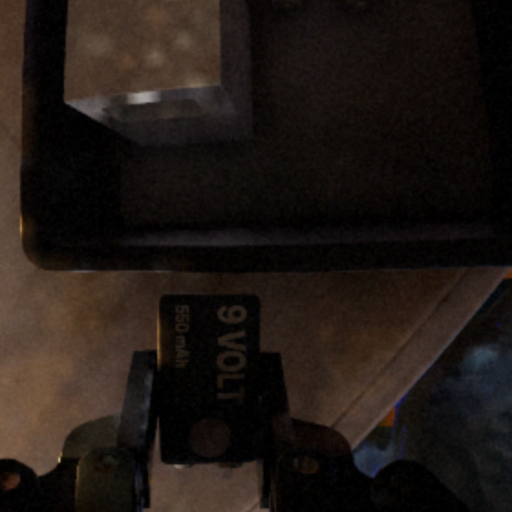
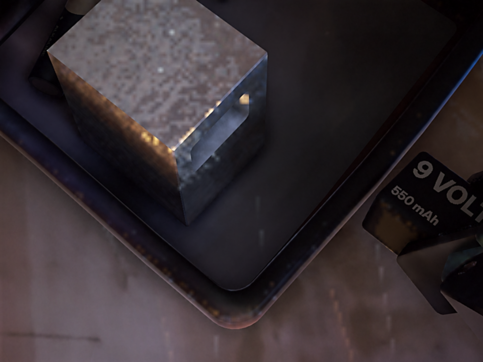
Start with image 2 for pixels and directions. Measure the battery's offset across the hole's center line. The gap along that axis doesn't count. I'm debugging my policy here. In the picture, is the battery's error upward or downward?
Upward

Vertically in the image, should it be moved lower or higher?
Lower

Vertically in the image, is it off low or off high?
High
